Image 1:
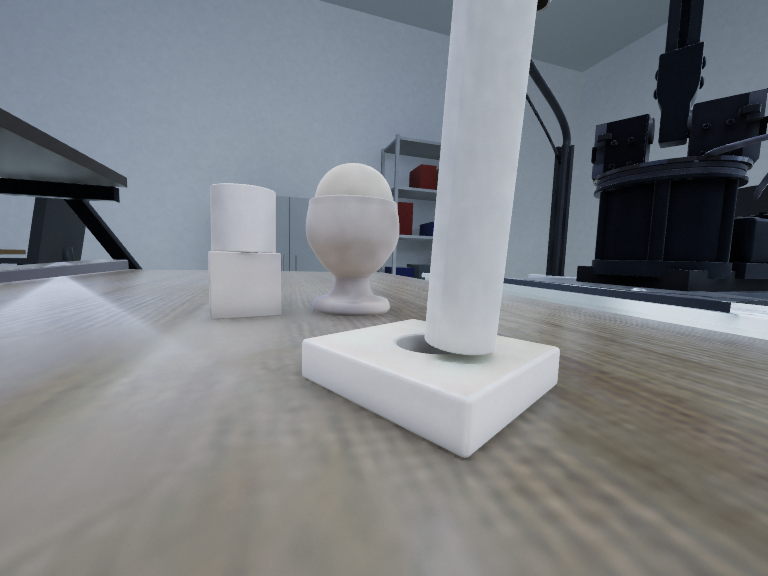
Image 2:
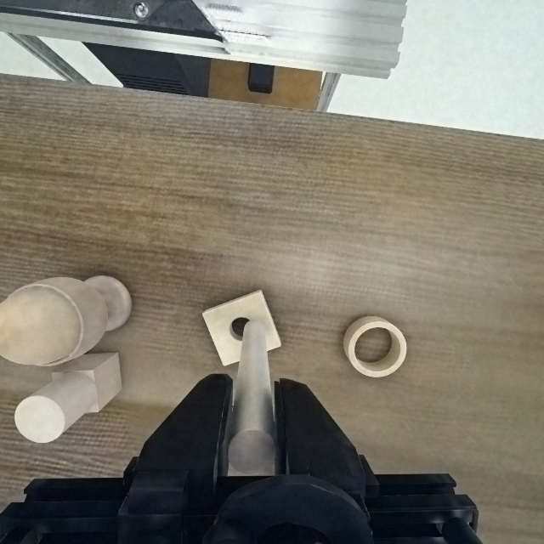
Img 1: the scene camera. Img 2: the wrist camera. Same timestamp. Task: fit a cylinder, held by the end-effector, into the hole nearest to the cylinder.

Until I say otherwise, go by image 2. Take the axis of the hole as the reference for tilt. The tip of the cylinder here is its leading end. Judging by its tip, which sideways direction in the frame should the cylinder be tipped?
Right
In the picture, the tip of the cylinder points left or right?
left
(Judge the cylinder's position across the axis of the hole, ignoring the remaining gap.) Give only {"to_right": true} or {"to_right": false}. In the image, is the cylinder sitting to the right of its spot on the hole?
{"to_right": true}
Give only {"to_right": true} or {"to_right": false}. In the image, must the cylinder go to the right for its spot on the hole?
{"to_right": false}
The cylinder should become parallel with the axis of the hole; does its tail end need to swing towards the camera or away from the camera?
away
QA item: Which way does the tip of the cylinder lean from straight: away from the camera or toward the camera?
The tip leans 2° away from the camera.
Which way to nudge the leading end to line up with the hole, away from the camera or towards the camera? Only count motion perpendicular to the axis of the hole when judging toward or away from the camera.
away
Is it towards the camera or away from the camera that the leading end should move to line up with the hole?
away
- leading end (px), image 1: [458, 342]
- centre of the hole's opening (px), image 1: [432, 342]
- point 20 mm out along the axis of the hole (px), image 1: [435, 259]
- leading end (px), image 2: [254, 329]
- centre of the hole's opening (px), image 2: [241, 329]
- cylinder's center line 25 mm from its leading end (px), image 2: [254, 341]
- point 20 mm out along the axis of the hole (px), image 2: [238, 338]
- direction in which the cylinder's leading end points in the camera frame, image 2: [-0.07, -0.09, 0.99]
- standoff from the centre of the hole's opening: 2 mm
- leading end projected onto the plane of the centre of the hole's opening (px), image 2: [254, 328]
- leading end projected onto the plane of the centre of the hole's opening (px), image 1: [458, 353]
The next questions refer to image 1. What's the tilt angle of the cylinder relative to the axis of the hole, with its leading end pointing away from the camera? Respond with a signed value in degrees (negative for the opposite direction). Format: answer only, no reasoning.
+3
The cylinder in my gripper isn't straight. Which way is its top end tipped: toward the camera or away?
Toward the camera.
